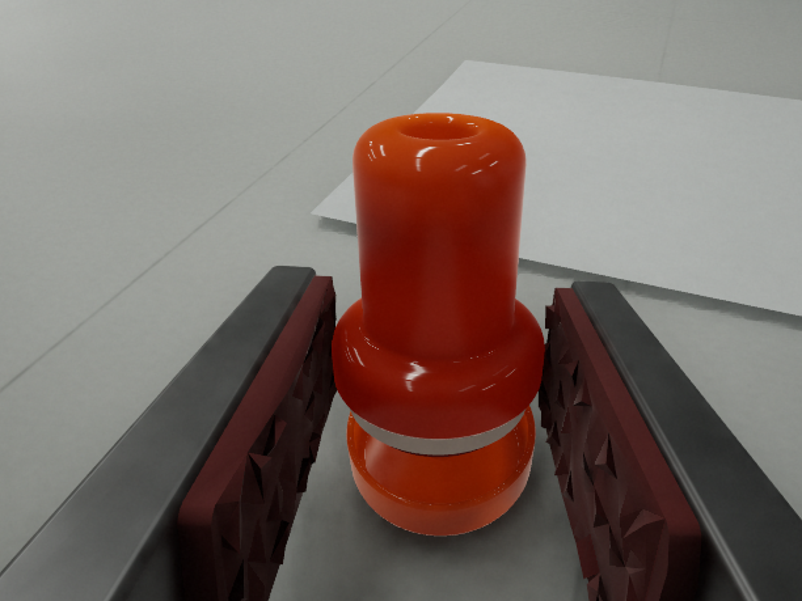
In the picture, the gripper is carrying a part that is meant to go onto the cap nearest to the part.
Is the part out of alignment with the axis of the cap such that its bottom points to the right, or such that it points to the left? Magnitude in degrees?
left, 1°
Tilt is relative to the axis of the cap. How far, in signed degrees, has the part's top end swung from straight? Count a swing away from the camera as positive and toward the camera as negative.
+10°
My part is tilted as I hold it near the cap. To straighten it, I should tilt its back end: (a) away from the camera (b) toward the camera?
b
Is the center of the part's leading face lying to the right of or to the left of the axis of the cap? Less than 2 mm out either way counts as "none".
none
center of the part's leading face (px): (438, 399)
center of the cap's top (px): (441, 421)
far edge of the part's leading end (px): (437, 350)
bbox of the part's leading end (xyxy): [352, 350, 522, 463]
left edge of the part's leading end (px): (353, 400)
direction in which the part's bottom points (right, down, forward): [-0.01, 0.87, 0.50]
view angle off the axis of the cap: 37°
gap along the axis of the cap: 4 mm
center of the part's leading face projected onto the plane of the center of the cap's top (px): (438, 419)
